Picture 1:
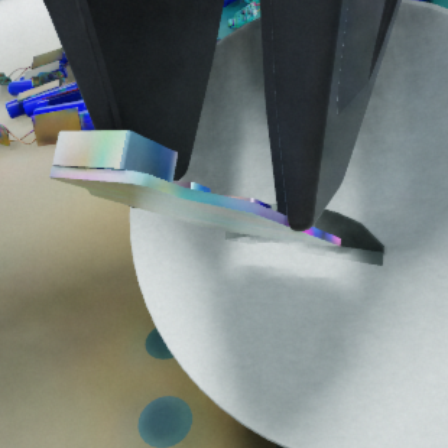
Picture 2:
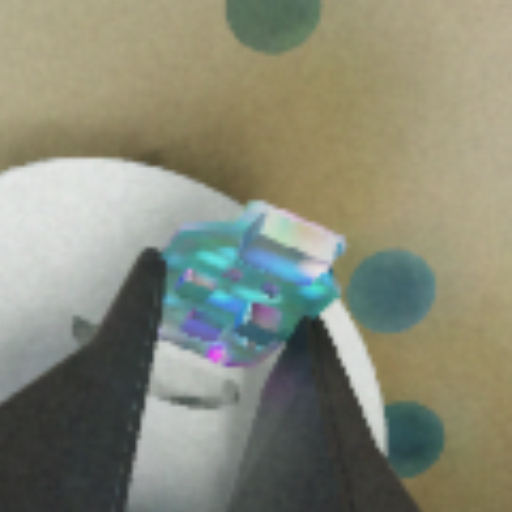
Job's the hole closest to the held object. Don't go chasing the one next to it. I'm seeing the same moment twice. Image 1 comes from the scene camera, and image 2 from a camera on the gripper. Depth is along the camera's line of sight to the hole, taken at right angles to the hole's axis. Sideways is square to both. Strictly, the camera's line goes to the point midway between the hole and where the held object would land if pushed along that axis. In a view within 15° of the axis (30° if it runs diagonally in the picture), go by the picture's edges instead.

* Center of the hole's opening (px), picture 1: [296, 228]
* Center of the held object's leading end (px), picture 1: [274, 232]
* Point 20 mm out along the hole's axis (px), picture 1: [233, 237]
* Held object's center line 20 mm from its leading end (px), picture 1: [206, 209]
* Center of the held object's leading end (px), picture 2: [177, 346]
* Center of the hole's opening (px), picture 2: [154, 372]
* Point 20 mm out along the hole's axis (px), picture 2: [214, 296]
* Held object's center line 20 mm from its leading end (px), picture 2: [233, 291]
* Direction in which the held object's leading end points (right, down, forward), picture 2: [-0.34, 0.32, 0.88]
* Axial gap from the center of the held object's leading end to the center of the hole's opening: 7.2 mm
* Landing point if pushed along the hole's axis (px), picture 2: [157, 372]
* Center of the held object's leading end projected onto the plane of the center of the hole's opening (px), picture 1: [294, 229]

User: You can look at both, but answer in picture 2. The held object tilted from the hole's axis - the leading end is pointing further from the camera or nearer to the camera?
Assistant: Further

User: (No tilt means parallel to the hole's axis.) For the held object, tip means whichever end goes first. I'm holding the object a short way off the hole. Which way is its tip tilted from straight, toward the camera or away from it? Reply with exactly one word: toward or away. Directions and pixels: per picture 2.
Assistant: away
